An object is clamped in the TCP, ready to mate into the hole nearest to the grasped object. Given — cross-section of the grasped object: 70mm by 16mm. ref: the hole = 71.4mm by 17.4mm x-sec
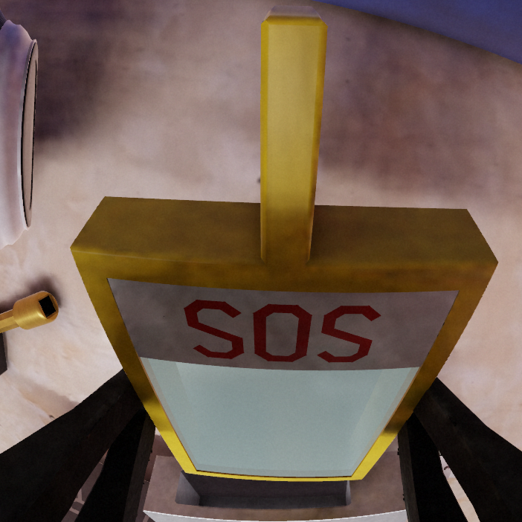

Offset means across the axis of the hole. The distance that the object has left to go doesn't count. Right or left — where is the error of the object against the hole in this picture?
Right
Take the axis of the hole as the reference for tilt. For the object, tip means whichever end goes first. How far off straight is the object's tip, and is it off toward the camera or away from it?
9.6°, away from the camera
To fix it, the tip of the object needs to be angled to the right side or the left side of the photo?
It needs to be angled to the right side.
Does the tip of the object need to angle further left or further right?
Further right
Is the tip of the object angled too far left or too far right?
Too far left
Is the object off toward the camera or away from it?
away
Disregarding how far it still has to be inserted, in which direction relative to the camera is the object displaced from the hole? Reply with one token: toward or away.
away
